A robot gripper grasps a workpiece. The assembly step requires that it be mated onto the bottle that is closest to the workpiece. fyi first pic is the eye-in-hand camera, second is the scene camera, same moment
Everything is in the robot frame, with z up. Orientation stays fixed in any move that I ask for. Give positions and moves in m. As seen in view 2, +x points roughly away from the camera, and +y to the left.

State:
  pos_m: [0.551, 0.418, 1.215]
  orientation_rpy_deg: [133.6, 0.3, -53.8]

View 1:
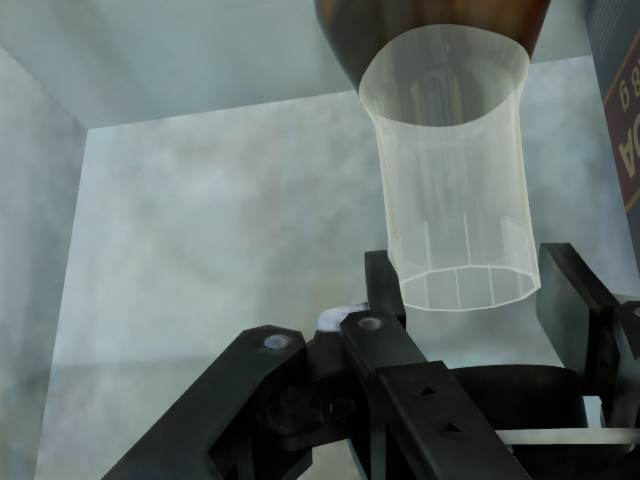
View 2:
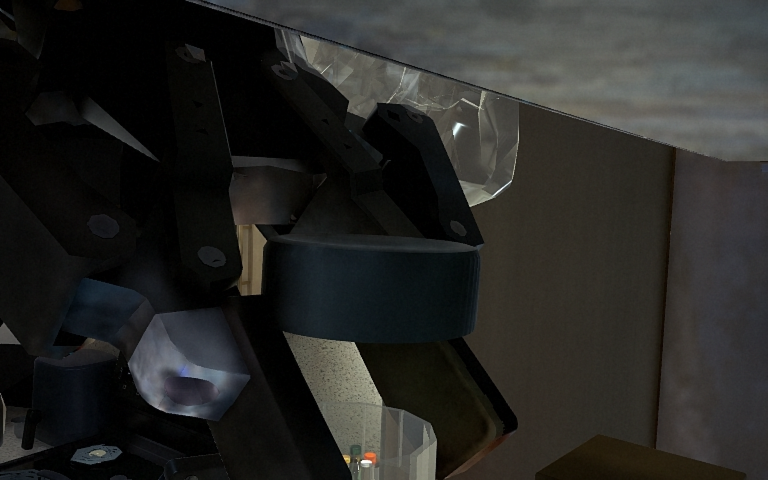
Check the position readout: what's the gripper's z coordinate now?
1.215 m

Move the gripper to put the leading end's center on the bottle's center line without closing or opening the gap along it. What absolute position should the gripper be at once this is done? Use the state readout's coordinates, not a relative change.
[0.551, 0.422, 1.215]

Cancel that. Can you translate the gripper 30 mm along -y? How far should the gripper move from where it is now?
[0.000, -0.030, 0.000]
